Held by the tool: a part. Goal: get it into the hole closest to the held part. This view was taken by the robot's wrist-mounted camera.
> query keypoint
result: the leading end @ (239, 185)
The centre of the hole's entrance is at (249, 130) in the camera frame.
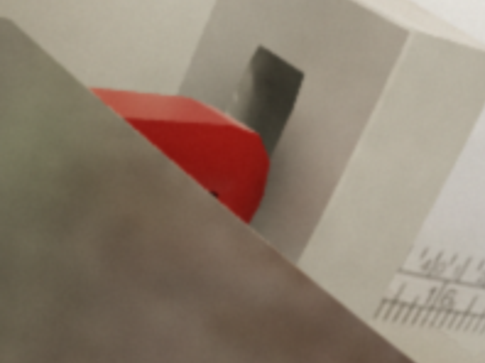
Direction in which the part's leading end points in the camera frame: [0.67, 0.11, 0.73]
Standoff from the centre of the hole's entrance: 1.3 mm
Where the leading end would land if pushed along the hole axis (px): (247, 185)
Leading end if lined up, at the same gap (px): (242, 129)
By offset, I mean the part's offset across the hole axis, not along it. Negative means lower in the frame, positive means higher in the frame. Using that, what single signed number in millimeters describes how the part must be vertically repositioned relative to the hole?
+6.9 mm
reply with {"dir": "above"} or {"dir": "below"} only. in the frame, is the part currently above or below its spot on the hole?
{"dir": "below"}
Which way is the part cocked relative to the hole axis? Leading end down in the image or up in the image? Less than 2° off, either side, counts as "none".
none
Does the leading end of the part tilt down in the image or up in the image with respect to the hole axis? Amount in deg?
Up, 1°
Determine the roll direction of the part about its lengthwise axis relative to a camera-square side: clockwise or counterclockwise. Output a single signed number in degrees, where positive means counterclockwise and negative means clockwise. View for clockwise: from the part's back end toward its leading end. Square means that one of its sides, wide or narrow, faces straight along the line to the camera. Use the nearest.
-28
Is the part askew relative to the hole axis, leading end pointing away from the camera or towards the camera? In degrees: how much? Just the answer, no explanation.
Away, 2°
